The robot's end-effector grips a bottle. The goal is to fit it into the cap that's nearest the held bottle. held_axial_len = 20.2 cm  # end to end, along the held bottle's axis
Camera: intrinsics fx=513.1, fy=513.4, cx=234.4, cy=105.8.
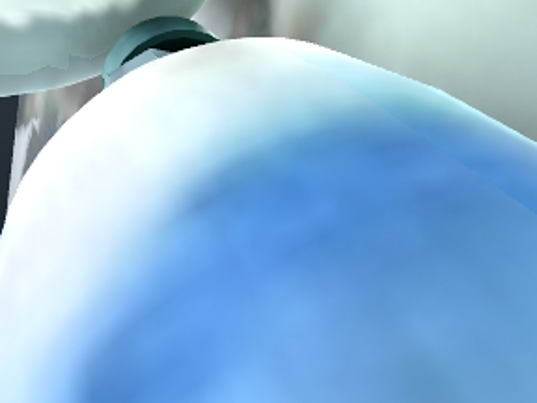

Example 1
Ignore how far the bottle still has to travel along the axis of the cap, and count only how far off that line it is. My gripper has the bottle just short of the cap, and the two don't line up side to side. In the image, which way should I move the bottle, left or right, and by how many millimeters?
Right, 6.1 mm
